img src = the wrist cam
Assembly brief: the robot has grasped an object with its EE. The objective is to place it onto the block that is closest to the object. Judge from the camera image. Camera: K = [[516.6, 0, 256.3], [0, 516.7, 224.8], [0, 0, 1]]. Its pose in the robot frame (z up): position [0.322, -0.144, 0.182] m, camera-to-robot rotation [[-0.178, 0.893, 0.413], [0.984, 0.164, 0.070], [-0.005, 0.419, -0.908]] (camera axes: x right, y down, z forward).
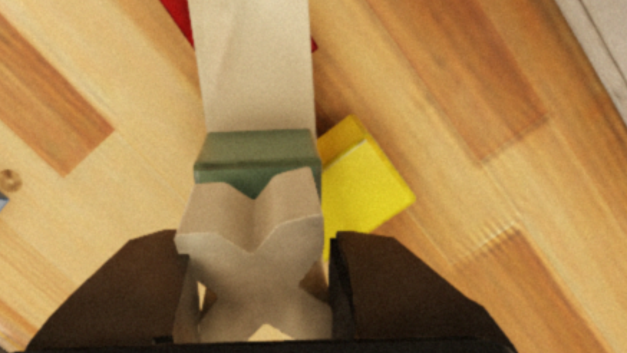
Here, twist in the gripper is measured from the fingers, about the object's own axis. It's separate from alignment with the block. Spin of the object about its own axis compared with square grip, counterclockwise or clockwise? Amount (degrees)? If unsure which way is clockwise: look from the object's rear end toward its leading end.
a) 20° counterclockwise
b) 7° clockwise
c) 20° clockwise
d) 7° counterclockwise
d

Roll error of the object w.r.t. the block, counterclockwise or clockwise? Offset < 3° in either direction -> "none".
Counterclockwise

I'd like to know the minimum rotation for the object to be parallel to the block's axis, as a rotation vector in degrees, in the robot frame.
[0, 0, 0]

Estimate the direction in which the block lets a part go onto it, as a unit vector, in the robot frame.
[0.00, 0.00, -1.00]

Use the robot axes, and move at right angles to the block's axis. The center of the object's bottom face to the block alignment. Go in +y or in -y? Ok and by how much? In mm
0 mm

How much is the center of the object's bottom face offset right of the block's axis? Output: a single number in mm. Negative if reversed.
0

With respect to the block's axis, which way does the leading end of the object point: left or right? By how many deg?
0°

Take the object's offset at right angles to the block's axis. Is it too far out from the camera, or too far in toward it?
Too far in toward the camera, 3 mm.

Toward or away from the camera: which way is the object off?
Toward the camera
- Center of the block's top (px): (259, 223)
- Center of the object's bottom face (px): (259, 229)
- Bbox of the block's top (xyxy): [191, 158, 322, 280]
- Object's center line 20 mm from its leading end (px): (259, 277)
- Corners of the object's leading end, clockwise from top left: (191, 183), (310, 165), (323, 272), (214, 286)
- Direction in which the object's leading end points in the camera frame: [0.01, -0.42, 0.91]
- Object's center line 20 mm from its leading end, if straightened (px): (260, 277)
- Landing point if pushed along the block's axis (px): (259, 211)
